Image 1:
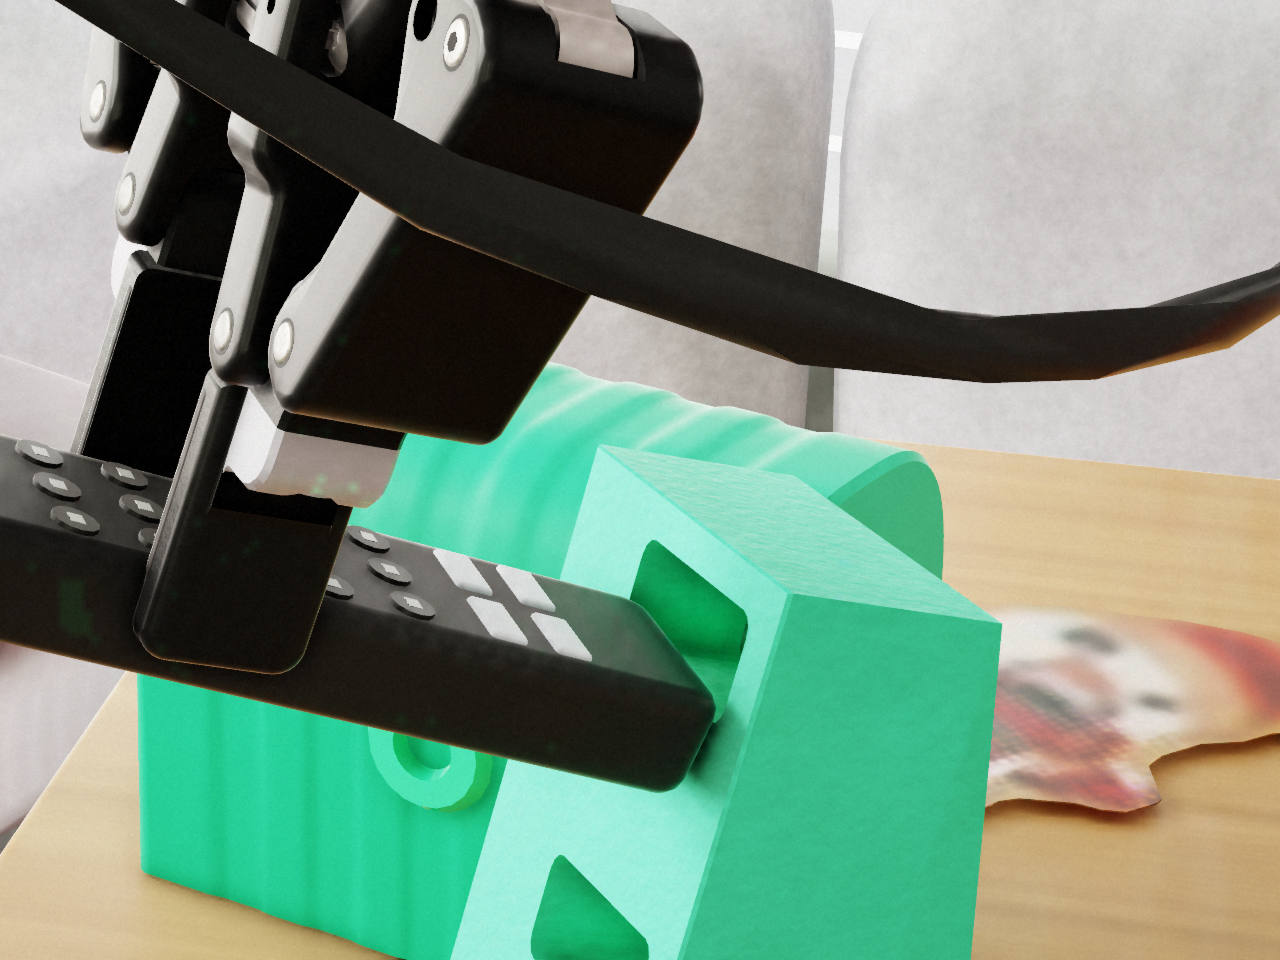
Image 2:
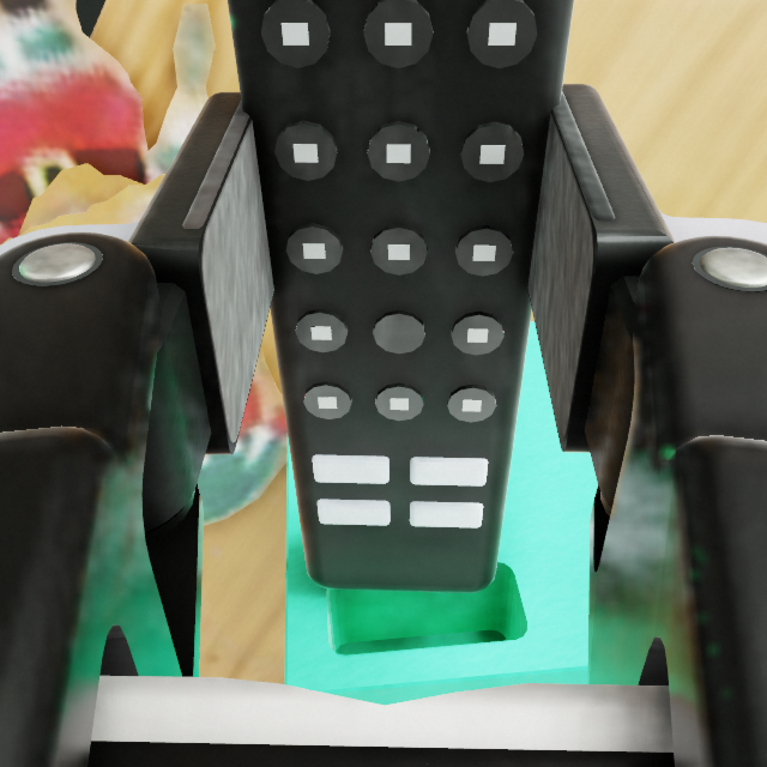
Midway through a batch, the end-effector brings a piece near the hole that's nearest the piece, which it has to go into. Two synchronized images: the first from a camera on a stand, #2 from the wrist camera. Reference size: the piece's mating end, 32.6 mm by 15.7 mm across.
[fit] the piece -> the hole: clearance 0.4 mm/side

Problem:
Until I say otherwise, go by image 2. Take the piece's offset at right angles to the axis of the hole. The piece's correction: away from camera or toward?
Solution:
Toward the camera.

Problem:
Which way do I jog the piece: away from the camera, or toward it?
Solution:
toward

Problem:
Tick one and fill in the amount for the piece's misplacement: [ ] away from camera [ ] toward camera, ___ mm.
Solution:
Away from camera, 9.2 mm

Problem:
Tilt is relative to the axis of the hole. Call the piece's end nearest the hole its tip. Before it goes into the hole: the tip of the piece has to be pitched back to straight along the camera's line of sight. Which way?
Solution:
Toward the lens

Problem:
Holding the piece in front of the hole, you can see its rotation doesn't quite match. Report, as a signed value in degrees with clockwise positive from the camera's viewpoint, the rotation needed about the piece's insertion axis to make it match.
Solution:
-7 degrees

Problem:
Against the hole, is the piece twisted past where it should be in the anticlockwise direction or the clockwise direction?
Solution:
clockwise

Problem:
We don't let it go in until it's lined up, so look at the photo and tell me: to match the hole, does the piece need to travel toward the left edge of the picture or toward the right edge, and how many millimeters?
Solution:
Toward the right edge, 3.9 mm

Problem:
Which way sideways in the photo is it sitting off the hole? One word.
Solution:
left

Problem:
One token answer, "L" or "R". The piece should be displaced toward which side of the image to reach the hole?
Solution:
R
